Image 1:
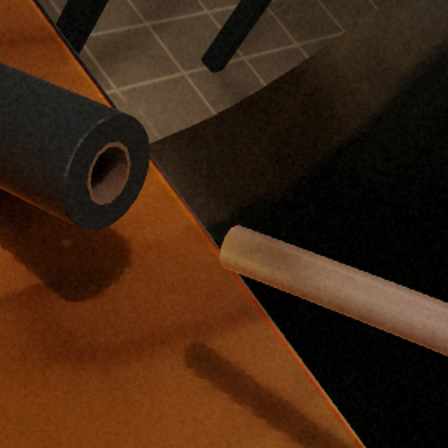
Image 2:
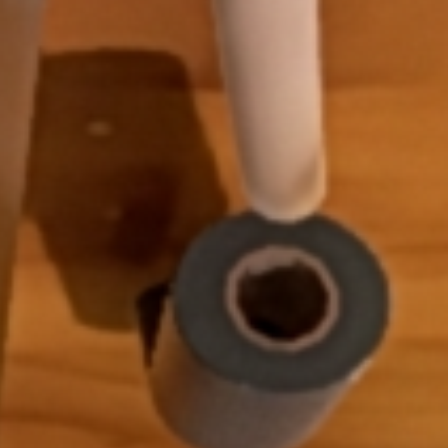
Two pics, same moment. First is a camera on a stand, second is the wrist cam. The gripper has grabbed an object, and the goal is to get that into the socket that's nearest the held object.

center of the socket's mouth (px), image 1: (109, 173)
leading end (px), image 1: (229, 245)
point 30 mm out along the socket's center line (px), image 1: (219, 224)
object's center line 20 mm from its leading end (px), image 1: (319, 278)
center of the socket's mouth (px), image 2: (282, 297)
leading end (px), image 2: (284, 185)
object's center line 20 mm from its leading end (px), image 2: (278, 126)
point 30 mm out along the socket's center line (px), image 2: (314, 230)
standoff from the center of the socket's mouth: 31 mm
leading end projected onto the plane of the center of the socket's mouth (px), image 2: (255, 260)
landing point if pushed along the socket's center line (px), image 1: (116, 193)

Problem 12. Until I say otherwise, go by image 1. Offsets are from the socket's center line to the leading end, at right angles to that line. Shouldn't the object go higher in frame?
Yes

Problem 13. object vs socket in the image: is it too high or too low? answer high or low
low

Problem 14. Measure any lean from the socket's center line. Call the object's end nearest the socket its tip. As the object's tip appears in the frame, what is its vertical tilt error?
Tip tilted down

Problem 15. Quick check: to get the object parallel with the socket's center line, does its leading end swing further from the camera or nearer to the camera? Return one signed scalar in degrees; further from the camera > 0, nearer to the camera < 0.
7

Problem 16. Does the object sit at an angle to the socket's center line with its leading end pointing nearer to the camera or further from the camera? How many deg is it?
7° nearer

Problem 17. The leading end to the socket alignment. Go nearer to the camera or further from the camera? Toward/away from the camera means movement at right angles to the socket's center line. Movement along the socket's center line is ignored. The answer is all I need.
nearer

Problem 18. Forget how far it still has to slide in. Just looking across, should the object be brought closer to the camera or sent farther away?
closer

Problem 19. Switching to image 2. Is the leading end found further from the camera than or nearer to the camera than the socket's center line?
further

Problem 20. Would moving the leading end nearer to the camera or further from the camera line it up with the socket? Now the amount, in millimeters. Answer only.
4 mm nearer
